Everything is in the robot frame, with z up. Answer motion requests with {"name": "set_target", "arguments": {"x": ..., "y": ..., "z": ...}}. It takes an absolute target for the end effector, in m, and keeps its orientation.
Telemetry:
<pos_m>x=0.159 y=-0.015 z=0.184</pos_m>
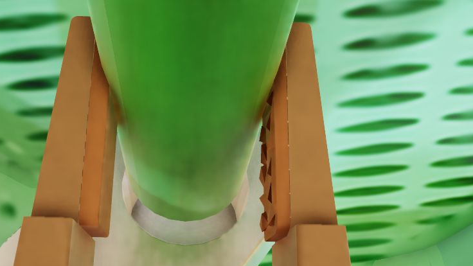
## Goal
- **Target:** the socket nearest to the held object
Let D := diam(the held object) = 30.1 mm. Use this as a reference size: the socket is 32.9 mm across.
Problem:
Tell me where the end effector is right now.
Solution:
x=0.159 y=-0.015 z=0.184
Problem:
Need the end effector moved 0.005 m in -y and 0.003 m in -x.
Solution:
{"name": "set_target", "arguments": {"x": 0.156, "y": -0.020, "z": 0.184}}
